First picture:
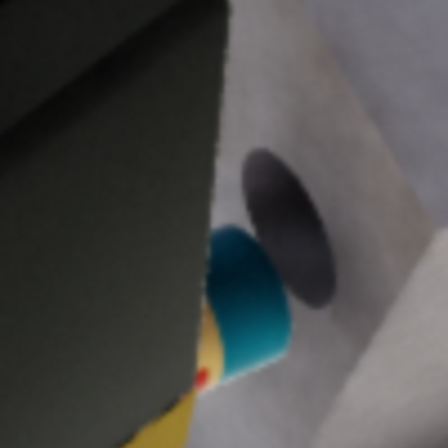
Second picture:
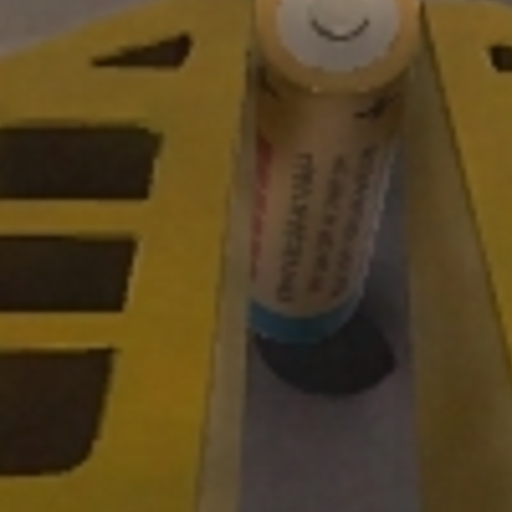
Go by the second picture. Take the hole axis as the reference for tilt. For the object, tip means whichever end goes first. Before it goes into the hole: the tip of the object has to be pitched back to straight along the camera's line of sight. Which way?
Toward the lens
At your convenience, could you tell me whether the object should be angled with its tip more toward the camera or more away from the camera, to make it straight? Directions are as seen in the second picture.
Toward
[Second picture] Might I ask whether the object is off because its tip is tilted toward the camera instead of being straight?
No
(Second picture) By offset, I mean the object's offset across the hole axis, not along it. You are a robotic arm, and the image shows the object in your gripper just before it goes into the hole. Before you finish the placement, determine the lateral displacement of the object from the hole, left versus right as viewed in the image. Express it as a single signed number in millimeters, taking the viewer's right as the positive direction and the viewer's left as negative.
-3.1 mm
